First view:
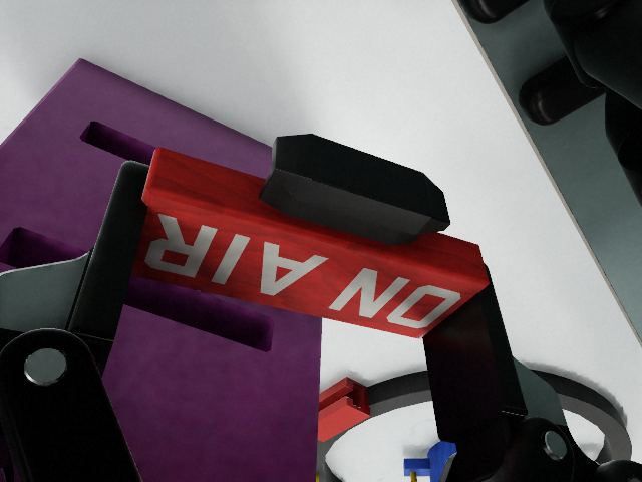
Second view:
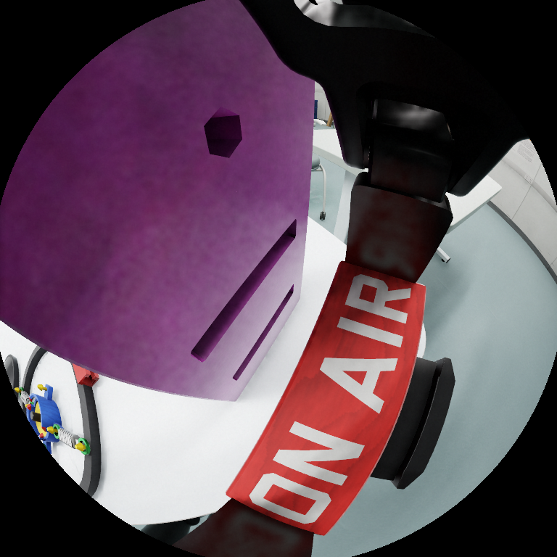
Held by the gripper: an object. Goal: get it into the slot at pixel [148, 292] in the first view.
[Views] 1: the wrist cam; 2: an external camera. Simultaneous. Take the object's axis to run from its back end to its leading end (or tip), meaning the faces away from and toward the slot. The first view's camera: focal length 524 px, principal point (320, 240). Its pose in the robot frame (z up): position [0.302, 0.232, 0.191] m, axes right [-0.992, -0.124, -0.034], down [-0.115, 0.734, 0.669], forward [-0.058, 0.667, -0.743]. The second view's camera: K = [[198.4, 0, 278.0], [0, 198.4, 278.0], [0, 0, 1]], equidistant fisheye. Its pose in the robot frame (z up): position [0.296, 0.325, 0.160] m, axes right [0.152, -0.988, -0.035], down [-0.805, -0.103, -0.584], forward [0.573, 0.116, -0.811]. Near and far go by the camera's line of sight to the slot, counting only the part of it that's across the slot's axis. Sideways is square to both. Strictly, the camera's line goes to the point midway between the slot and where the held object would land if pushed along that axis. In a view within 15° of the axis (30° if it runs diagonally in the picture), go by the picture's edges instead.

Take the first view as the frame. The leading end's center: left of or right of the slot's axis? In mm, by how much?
29.8 mm right

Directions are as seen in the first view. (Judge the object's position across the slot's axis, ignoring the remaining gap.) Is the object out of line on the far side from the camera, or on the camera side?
On the camera side, 5.2 mm.

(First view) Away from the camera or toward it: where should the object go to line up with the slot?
Away from it

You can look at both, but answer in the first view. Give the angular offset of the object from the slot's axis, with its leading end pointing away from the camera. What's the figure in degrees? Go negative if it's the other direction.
7.3

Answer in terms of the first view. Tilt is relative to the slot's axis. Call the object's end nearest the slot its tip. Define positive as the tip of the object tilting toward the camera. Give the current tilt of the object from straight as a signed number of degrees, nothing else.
-7.3

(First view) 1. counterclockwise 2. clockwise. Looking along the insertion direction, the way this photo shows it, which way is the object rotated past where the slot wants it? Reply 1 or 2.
1

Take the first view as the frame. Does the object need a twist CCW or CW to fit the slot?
It needs a 6.9° twist CW.

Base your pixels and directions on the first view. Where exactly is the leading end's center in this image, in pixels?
(286, 290)

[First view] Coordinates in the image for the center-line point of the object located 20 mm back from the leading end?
(322, 242)

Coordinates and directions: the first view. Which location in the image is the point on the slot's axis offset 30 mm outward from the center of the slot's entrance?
(183, 218)

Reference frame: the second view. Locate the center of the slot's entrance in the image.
(254, 281)

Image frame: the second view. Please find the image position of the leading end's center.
(291, 382)

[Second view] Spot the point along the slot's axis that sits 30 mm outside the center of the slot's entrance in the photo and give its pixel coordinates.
(323, 313)

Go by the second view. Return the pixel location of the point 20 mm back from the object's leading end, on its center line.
(363, 408)

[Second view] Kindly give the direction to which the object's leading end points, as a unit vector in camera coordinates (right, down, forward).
[-0.88, -0.28, 0.38]

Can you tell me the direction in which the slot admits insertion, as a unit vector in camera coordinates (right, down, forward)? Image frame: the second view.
[-0.87, -0.39, 0.31]

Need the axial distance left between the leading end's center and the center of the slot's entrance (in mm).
31.5

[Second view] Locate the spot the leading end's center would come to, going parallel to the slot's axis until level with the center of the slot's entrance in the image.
(199, 325)

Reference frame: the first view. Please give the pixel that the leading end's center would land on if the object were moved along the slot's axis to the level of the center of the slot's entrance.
(237, 358)

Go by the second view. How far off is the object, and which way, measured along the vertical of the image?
22.9 mm toward the bottom

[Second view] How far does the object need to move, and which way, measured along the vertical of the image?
22.9 mm toward the top

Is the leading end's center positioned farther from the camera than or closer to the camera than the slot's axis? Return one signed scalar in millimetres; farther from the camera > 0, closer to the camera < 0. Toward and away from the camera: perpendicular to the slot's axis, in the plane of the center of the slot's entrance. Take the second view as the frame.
-19.6

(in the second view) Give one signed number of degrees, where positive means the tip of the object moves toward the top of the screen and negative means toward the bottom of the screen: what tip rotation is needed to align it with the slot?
4.8

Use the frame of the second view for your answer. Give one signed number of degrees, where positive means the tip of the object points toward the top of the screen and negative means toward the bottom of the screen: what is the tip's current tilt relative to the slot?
-4.8
